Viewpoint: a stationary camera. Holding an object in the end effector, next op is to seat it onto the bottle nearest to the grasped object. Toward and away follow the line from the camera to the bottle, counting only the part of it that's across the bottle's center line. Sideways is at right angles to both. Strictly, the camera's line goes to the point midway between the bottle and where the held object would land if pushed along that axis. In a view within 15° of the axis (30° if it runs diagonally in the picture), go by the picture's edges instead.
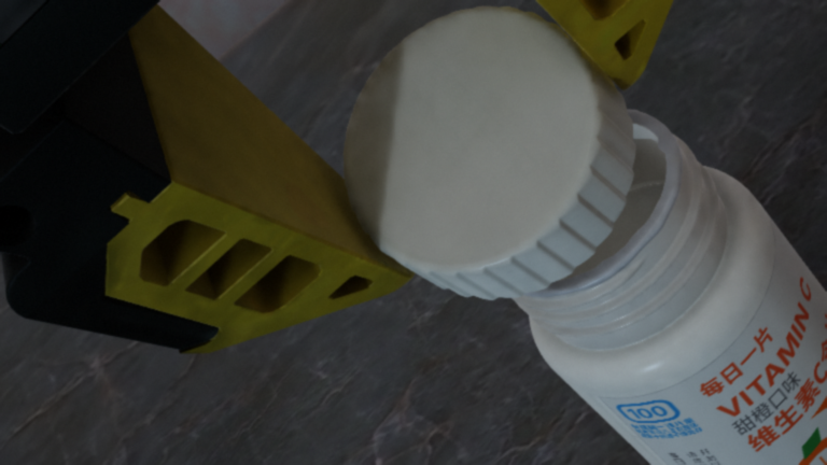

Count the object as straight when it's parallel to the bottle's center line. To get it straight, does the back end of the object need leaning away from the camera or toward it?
Away from the camera
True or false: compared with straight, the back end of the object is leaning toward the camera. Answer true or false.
true
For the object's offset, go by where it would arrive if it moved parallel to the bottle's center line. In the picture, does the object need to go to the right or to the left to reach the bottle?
It needs to go to the right.
